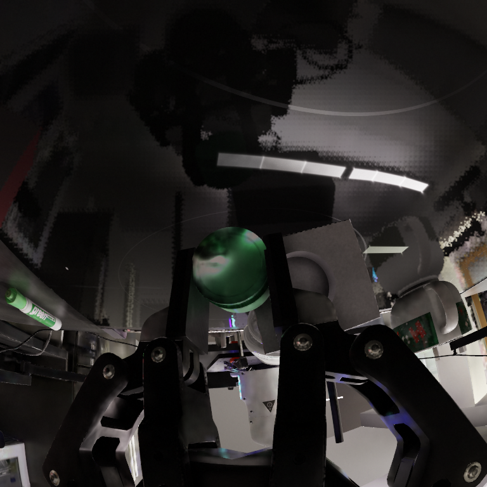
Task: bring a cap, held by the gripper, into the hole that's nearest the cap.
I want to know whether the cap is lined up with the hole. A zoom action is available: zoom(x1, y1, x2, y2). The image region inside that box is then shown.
zoom(70, 140, 350, 420)
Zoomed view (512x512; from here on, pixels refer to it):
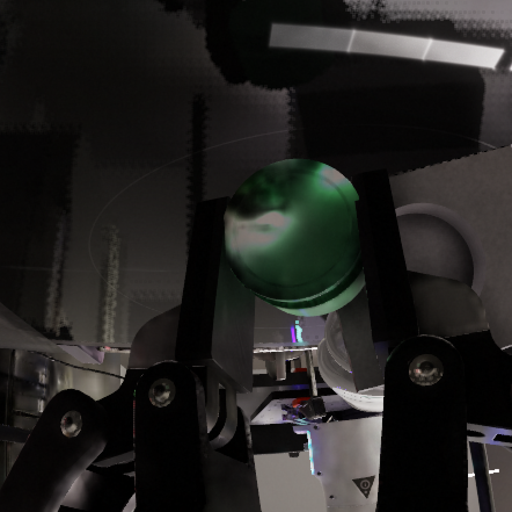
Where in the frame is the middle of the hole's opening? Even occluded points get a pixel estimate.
[424, 266]
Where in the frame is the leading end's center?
[310, 252]
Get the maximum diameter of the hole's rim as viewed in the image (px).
128 px
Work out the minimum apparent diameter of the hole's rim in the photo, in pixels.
125 px
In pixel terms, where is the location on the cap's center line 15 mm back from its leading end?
[294, 233]
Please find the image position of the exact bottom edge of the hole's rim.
[425, 331]
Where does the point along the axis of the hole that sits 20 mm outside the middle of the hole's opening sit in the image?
[439, 256]
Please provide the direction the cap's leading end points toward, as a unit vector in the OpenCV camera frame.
[0.19, 0.38, 0.90]
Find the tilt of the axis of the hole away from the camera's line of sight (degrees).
11°
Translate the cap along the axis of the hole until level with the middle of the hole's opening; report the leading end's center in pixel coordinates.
[311, 254]
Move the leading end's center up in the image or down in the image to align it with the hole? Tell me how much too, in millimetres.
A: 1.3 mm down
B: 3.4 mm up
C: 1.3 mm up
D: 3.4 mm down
D
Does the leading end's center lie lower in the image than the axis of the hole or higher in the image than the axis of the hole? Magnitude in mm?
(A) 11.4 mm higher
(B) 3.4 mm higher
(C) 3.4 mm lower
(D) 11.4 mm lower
B
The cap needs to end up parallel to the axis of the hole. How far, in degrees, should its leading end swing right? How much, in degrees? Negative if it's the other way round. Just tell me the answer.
-7
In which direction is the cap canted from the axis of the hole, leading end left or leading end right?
right
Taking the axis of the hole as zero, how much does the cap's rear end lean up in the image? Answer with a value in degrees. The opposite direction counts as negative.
7
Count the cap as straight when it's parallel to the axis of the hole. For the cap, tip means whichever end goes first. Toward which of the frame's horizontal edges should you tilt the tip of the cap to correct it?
Toward the top edge
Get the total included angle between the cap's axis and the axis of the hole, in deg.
10°
